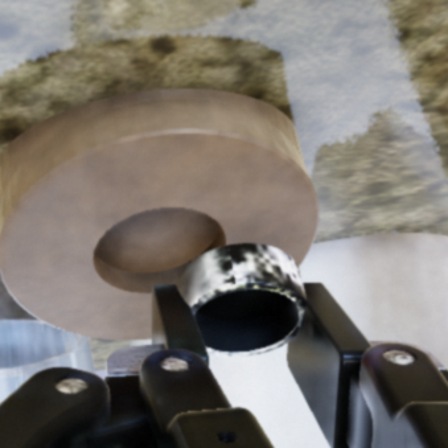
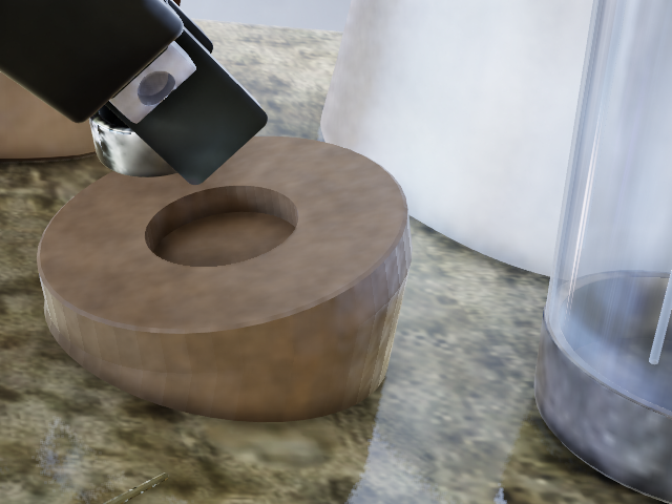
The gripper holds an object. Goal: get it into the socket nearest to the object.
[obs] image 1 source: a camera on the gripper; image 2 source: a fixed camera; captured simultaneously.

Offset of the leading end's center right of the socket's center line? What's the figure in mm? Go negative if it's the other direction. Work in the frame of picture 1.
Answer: 16
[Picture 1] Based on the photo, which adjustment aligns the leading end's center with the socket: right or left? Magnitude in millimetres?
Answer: 16 mm left
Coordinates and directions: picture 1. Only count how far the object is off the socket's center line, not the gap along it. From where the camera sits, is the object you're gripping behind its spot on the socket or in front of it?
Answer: In front
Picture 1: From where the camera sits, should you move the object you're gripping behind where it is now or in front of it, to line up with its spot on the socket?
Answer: Behind
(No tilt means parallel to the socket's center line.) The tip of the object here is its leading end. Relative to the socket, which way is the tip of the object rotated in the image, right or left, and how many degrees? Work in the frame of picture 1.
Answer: Right, 4.9 degrees
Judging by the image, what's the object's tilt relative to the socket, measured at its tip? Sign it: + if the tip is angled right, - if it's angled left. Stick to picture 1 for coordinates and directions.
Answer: 4.9°
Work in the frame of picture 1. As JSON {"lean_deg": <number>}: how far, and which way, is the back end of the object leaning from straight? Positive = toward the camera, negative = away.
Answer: {"lean_deg": 2.5}
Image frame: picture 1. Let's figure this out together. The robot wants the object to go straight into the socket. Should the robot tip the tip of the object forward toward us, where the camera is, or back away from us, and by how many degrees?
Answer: Forward toward us, 2.5 degrees.
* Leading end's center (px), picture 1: (237, 282)
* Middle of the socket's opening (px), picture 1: (159, 253)
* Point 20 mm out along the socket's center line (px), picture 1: (174, 320)
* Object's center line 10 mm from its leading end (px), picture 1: (243, 318)
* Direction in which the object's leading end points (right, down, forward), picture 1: [-0.02, -0.74, 0.67]
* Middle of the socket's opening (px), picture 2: (221, 224)
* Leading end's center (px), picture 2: (160, 140)
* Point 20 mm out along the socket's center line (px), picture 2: (207, 143)
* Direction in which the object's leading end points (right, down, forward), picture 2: [0.10, 0.79, 0.60]
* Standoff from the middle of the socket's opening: 16 mm
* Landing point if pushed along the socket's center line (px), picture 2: (172, 203)
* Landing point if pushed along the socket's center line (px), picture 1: (222, 230)
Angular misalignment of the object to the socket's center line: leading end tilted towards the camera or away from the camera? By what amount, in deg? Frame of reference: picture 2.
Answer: 5.5° away
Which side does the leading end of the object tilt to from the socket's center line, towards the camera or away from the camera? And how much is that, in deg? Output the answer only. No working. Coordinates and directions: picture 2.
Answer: 5.5° away
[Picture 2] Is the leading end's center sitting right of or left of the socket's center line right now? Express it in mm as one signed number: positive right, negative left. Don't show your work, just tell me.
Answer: -10
